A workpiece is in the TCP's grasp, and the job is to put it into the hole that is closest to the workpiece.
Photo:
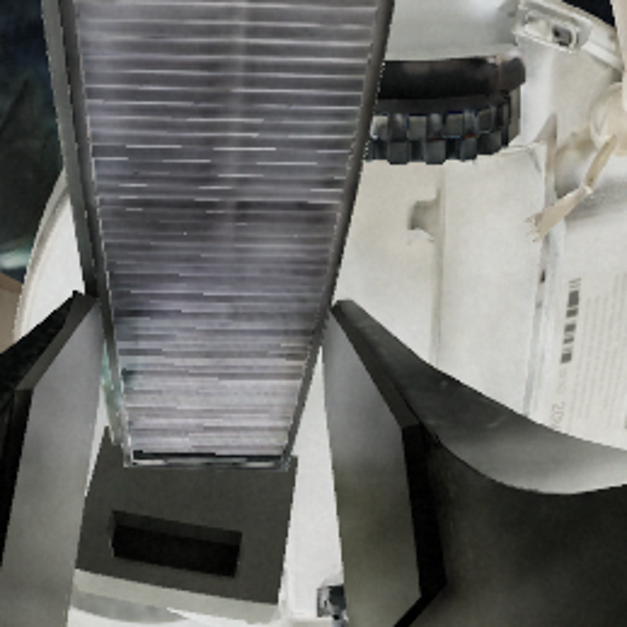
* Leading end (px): (198, 448)
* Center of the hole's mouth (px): (171, 543)
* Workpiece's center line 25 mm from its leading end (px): (200, 404)
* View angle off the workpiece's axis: 24°
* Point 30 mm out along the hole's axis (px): (169, 519)

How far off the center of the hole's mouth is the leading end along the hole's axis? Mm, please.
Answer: Can't tell exactly from this far: about 84 to 116 mm. A closer look would help.
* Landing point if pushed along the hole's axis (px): (198, 552)

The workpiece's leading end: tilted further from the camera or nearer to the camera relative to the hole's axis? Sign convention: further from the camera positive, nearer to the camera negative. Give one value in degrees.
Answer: -1

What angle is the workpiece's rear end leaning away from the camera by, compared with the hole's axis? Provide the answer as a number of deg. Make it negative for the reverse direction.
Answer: +1

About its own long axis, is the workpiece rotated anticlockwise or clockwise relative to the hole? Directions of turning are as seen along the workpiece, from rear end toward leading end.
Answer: Anticlockwise

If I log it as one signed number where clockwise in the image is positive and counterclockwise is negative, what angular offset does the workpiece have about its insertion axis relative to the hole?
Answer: -9°

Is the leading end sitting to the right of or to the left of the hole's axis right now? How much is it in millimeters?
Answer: 9.3 mm right

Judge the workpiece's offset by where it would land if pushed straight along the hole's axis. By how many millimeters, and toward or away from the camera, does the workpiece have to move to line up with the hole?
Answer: 3.9 mm away from the camera.

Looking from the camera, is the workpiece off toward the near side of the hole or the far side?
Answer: Near side
